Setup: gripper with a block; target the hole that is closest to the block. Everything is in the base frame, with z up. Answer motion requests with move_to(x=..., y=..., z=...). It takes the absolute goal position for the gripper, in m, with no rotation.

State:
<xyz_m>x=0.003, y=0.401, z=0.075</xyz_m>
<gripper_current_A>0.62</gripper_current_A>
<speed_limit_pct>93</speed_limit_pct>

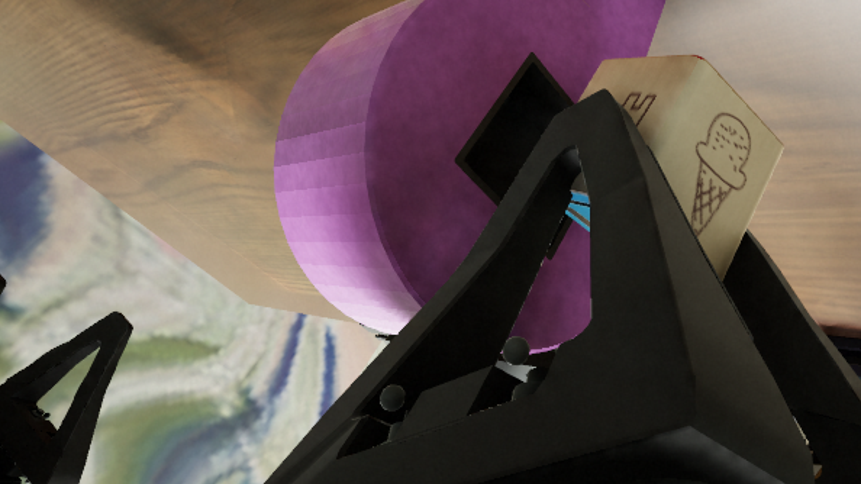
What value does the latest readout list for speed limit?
93%
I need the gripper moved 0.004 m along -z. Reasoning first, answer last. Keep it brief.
Now at x=0.003, y=0.401, z=0.075
Move by x=0.000, y=0.000, z=-0.004
x: 0.003 + 0.000 = 0.003
y: 0.401 + 0.000 = 0.401
z: 0.075 - 0.004 = 0.071
Final answer: move_to(x=0.003, y=0.401, z=0.071)
